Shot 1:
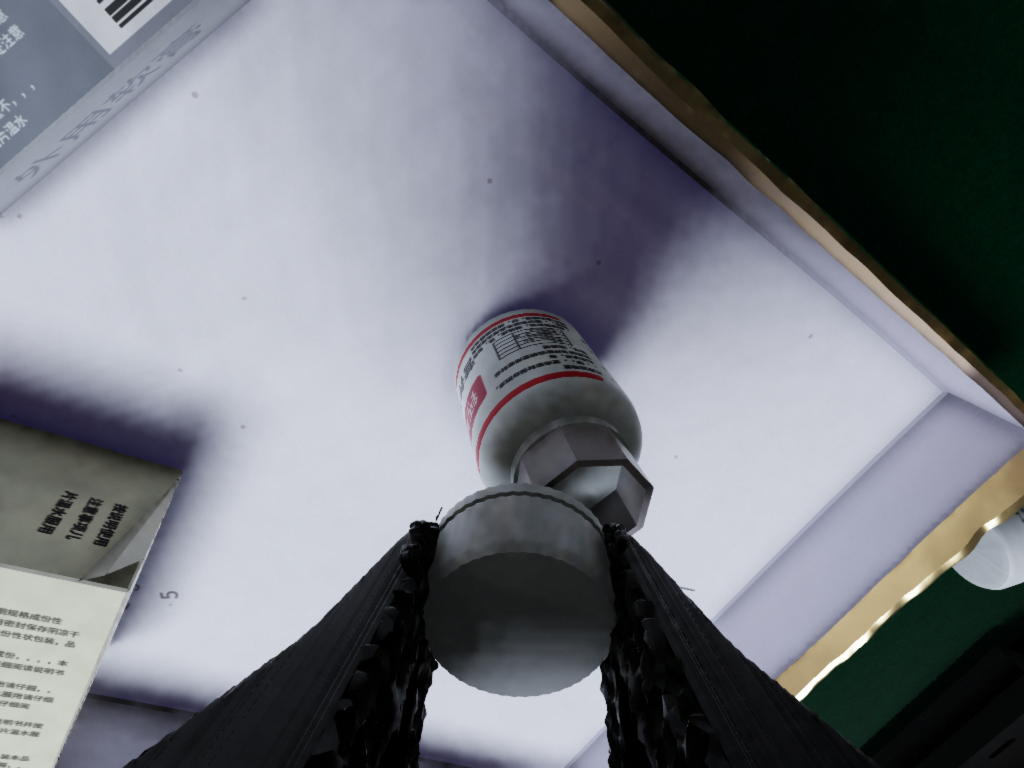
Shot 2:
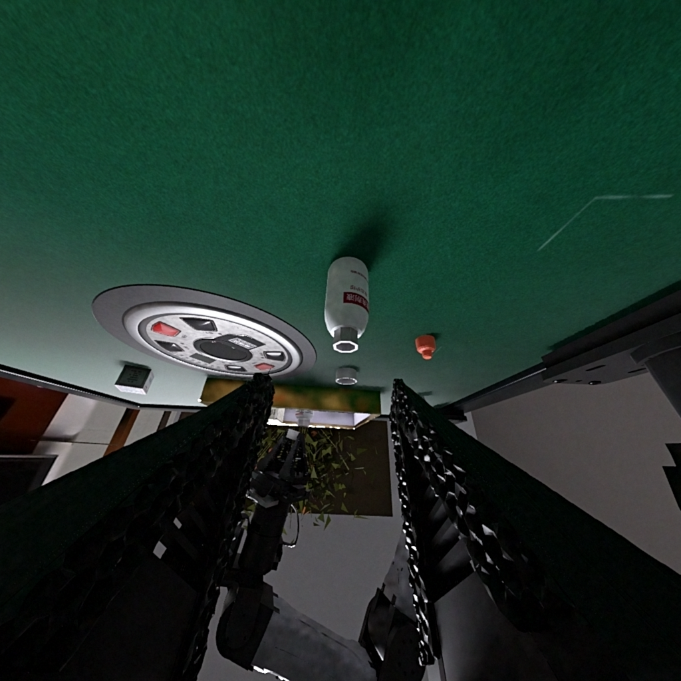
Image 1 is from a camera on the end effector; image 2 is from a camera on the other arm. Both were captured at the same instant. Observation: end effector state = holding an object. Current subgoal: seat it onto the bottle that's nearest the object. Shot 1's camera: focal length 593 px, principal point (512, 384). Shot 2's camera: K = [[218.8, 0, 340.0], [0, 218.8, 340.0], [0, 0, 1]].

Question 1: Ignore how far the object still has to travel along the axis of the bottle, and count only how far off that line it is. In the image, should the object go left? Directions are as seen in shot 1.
No

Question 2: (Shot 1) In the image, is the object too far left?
Yes

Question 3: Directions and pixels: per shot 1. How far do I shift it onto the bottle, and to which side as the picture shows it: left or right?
14.6 mm to the right

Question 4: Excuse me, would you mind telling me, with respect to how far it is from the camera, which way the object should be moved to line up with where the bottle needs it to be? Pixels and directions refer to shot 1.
Farther from the camera

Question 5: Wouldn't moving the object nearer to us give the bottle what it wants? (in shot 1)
No

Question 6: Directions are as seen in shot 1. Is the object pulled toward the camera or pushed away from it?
pulled

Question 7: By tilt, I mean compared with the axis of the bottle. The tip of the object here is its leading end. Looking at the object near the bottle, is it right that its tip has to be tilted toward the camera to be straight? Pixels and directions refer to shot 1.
Yes

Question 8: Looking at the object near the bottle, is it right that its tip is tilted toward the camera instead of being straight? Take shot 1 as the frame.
No

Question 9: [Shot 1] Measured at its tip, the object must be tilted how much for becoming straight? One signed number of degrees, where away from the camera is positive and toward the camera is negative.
-9.5°

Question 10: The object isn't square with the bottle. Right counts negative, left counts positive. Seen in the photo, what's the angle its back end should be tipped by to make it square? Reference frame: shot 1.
-11.3°

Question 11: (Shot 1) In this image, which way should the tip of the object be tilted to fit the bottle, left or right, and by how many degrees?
Left, 11.3 degrees

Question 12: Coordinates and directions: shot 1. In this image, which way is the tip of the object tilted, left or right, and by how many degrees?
Right, 11.3 degrees
